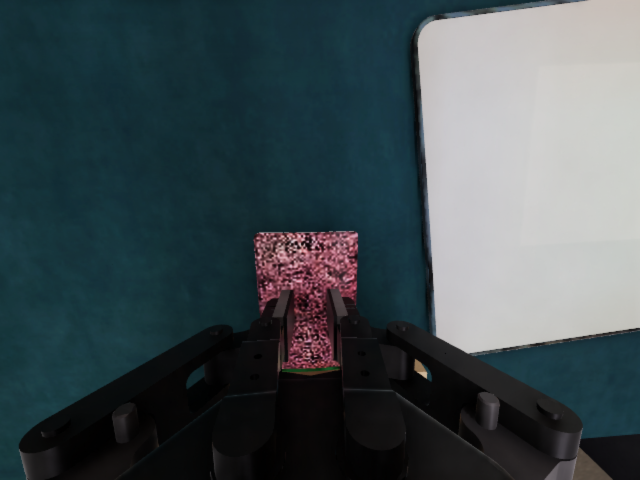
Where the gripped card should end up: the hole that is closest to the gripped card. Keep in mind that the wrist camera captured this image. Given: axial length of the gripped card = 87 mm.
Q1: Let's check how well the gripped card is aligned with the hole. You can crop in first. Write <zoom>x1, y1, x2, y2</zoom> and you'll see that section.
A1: <zoom>190, 170, 440, 420</zoom>
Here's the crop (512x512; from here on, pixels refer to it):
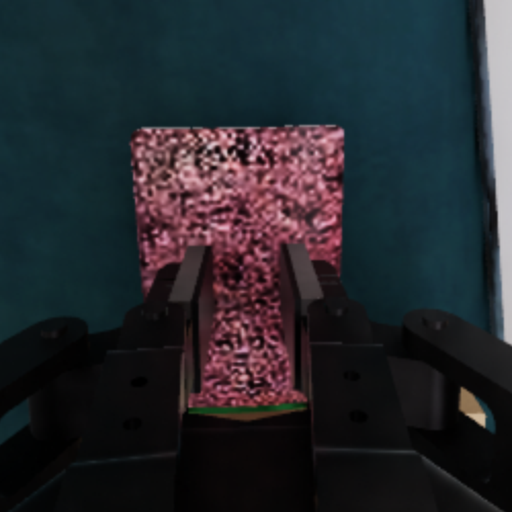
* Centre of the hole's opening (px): (242, 407)
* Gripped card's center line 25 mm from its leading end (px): (242, 333)
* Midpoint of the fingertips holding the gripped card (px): (247, 287)
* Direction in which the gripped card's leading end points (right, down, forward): [0.01, 0.96, 0.27]
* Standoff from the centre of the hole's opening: 0.7 mm
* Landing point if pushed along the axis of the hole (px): (244, 406)
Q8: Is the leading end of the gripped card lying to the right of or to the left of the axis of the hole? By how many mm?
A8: 0.6 mm right
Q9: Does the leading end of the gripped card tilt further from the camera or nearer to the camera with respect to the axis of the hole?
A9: Further
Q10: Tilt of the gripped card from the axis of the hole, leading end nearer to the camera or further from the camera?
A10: Further
